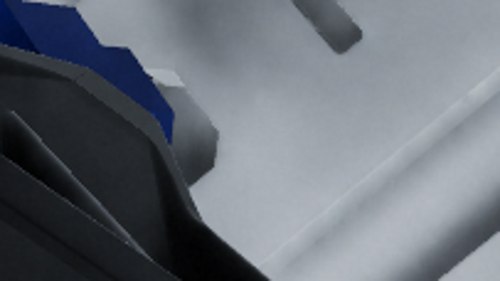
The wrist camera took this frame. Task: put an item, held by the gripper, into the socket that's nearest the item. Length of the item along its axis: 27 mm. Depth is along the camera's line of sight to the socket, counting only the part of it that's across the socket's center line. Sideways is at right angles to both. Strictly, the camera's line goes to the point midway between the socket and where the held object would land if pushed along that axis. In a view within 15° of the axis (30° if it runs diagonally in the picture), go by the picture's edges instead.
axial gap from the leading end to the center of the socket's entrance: 15 mm
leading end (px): [130, 99]
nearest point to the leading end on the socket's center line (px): [130, 101]
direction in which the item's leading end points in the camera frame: [0.51, 0.06, 0.86]

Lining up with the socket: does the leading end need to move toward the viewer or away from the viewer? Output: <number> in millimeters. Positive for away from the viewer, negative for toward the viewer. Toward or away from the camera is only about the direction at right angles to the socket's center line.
0

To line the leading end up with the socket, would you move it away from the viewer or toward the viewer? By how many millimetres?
0 mm
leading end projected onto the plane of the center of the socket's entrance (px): [168, 122]

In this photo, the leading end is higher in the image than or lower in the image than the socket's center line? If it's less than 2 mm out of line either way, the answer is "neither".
neither
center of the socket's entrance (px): [168, 123]
